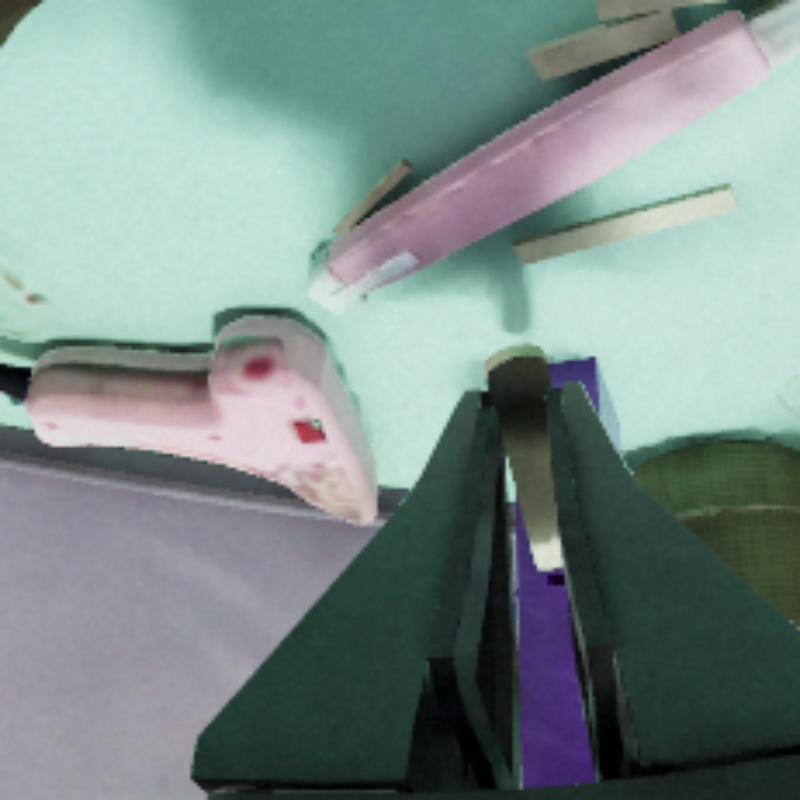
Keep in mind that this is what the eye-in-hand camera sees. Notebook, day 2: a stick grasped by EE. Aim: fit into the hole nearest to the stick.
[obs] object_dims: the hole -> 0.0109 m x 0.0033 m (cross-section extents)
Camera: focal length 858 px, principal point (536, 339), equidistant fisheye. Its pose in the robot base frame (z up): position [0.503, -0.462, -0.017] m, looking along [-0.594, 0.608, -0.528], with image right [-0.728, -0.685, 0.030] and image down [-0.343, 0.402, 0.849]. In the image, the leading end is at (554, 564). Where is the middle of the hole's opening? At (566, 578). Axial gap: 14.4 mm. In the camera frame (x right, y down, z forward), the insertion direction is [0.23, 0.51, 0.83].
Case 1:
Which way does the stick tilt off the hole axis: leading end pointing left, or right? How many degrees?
Left, 9°

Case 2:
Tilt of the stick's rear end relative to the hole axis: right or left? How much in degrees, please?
Right, 9°

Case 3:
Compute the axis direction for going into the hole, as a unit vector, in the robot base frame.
[-0.83, 0.55, 0.00]

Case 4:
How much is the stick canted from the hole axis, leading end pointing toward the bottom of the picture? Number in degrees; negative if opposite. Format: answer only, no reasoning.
-1

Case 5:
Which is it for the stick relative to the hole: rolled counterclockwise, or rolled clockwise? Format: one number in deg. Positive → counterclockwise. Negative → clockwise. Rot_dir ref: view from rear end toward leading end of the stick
13

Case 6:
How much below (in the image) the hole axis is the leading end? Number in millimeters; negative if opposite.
-0.1

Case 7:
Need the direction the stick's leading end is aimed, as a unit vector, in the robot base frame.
[-0.74, 0.68, -0.02]

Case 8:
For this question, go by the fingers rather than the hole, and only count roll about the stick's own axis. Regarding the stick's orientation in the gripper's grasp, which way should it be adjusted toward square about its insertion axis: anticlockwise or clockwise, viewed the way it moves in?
Clockwise

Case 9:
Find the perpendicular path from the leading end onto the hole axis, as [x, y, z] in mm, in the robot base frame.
[-0.1, -0.2, 0.1]
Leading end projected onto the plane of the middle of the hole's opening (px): (565, 578)
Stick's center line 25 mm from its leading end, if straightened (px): (532, 535)
